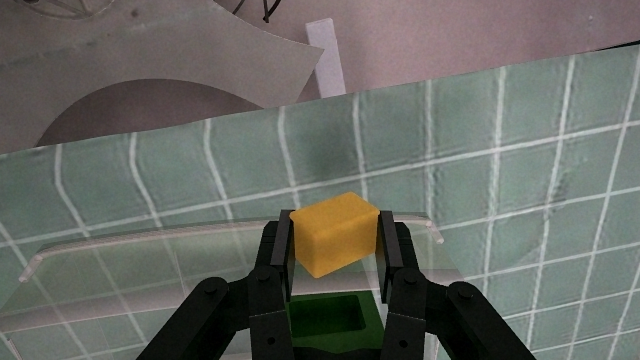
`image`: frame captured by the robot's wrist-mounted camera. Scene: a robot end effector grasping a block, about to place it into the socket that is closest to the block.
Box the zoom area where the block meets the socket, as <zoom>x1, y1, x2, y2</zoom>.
<zoom>250, 130, 480, 360</zoom>
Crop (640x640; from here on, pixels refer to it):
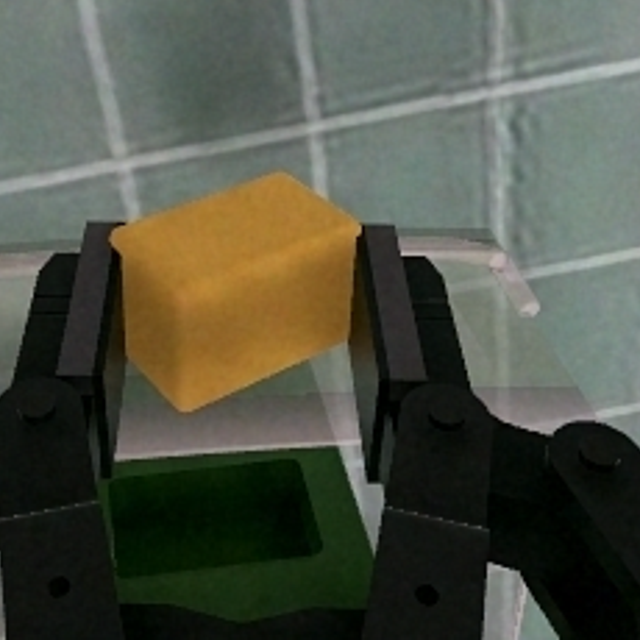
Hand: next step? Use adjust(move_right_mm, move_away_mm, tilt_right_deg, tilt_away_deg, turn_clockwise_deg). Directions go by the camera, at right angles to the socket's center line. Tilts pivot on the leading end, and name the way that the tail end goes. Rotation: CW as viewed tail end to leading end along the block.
adjust(-4.9, -5.0, -1, -1, 26)
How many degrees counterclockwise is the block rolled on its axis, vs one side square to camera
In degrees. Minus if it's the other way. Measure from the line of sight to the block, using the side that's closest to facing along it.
35
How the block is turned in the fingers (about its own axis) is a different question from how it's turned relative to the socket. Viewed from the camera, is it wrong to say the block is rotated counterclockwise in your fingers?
No
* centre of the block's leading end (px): (235, 343)
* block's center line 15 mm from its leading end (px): (235, 270)
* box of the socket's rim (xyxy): [107, 457, 325, 579]
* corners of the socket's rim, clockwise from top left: (107, 479), (298, 457), (325, 553), (114, 579)
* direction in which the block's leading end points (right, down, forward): [0.01, 0.89, 0.46]
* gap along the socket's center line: 35 mm
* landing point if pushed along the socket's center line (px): (237, 493)
